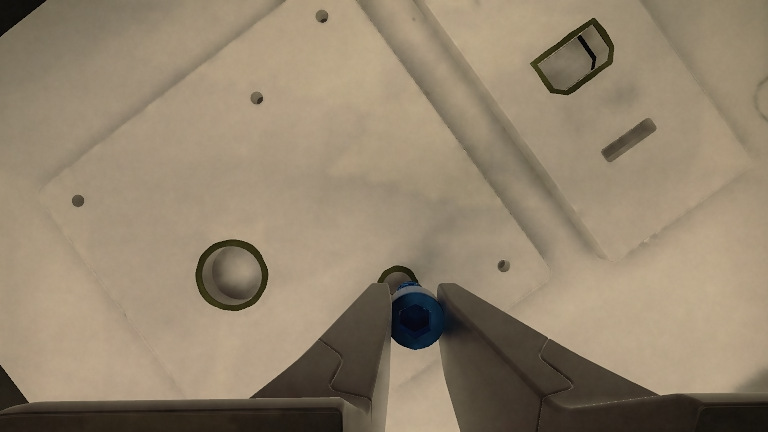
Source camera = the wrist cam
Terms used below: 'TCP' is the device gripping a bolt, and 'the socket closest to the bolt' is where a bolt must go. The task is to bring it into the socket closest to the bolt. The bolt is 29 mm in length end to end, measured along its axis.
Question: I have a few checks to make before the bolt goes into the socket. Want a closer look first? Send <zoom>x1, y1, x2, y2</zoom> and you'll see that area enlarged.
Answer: <zoom>360, 230, 470, 340</zoom>
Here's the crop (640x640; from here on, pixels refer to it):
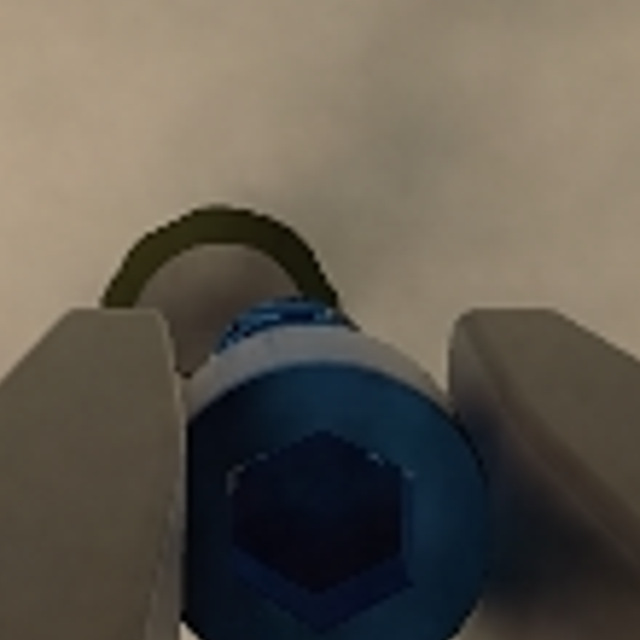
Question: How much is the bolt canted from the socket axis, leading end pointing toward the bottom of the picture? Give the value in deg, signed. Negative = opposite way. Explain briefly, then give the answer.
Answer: Leading end at (293, 381)
20 mm back along its center line: (313, 480)
If it were straight, that would be at (313, 487)
The difference has a component of 6.7 px toward the top of the picture
At about 24.55 px/mm, that's 6.7 / 24.55 = 0.3 mm
Its tail end leans asin(0.3 / 20) = 1° that way, so its leading end points toward the bottom of the picture
Final answer: 1
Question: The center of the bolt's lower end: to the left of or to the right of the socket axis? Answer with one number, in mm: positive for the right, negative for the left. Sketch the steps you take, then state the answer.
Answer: Leading end at (293, 381), socket at (219, 331)
Gap along the axis ≈ 7.4 mm
Pushed straight in, it lands at (287, 350)
Its miss has a component of 68.7 px to the right
Scale that way ≈ 19.71 px/mm
Offset = 68.7 / 19.71 = 3.5 mm
Final answer: 3.5
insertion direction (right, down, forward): [0.02, -0.04, 1.00]
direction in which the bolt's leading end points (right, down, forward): [0.02, -0.02, 1.00]
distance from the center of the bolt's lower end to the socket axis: 3.6 mm
